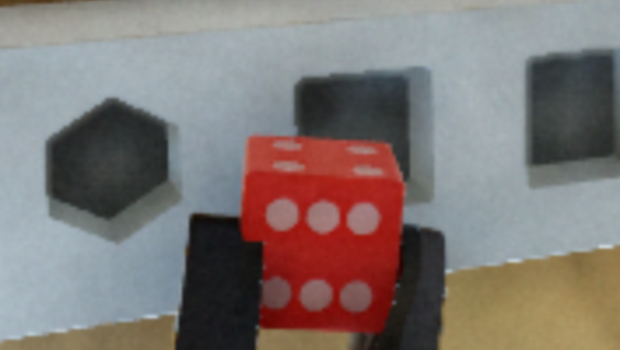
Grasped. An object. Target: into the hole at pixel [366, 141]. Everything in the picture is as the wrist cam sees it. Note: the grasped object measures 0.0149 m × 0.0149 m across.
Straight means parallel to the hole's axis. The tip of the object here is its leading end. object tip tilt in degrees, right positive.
13
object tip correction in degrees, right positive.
-13
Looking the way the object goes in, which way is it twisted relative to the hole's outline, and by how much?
Clockwise, 7°
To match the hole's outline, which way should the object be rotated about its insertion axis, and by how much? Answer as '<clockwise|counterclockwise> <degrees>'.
counterclockwise 7
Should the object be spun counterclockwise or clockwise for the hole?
Counterclockwise
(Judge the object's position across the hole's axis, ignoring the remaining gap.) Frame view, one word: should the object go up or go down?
up
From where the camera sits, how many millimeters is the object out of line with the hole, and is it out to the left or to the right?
10.8 mm, to the left
